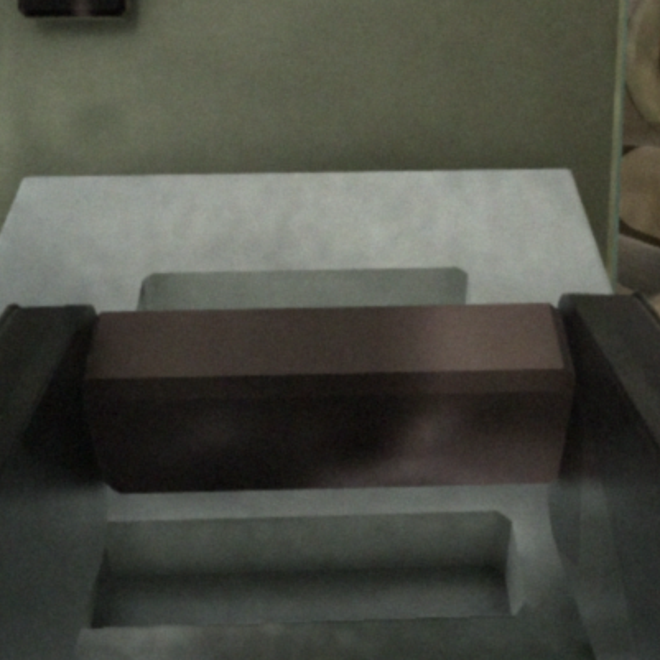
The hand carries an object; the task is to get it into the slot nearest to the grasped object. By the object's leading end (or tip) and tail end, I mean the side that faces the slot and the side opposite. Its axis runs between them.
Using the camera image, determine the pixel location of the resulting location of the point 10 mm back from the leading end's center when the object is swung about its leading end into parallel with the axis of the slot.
(334, 366)

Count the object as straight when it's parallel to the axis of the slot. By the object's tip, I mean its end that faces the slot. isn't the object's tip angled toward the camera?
no

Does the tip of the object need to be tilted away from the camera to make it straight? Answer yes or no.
no

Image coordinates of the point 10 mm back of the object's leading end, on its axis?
(333, 375)

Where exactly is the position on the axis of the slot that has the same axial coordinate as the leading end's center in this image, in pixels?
(295, 467)

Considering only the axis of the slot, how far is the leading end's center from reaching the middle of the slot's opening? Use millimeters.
13.6 mm

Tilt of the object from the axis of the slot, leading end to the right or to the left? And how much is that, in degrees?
1° right

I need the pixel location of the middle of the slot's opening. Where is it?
(300, 566)

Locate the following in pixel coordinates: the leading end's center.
(335, 450)

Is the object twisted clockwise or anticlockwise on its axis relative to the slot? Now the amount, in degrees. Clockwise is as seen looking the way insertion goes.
0°

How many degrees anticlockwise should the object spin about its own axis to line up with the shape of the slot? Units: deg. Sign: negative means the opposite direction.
0

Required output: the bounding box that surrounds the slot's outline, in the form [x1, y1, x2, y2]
[64, 510, 529, 629]

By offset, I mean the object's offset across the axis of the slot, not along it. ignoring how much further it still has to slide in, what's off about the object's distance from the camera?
it's too far

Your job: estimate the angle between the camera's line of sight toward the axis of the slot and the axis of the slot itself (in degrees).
35

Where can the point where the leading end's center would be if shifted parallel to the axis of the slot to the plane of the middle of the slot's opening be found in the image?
(337, 549)

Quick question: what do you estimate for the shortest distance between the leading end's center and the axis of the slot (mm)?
3.8
